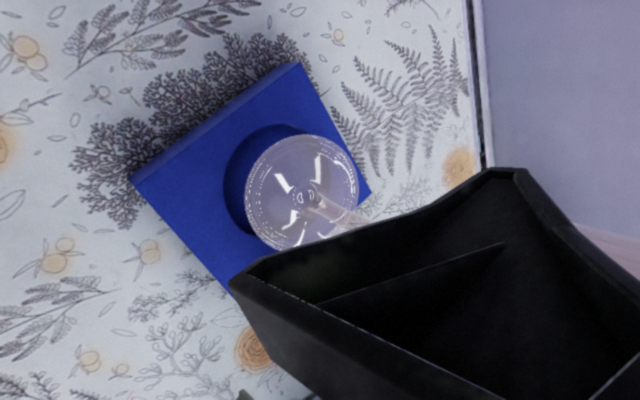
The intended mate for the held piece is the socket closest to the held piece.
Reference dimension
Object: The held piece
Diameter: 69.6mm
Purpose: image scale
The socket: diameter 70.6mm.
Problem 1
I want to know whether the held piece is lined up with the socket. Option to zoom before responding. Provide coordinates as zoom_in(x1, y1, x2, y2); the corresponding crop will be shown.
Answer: zoom_in(150, 70, 440, 360)
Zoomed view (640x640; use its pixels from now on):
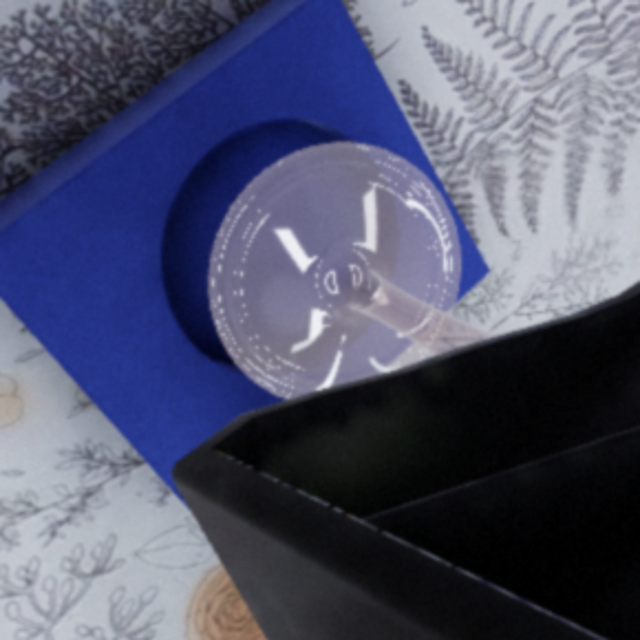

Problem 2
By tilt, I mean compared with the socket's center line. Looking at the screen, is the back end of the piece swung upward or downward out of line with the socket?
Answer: downward

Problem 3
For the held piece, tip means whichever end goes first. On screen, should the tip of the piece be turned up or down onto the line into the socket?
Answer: down

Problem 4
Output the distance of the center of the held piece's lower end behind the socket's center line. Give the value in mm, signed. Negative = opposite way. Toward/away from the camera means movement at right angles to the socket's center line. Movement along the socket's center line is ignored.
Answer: 8.7

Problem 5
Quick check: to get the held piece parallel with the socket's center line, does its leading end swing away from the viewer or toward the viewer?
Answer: Toward
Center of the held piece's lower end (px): (338, 276)
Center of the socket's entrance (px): (288, 251)
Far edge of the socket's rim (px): (388, 292)
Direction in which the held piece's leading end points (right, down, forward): [-0.39, -0.22, 0.90]
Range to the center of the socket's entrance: 26.1 cm
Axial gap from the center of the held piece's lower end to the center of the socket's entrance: 14.6 mm
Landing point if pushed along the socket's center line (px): (312, 265)
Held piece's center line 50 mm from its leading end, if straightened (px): (450, 321)
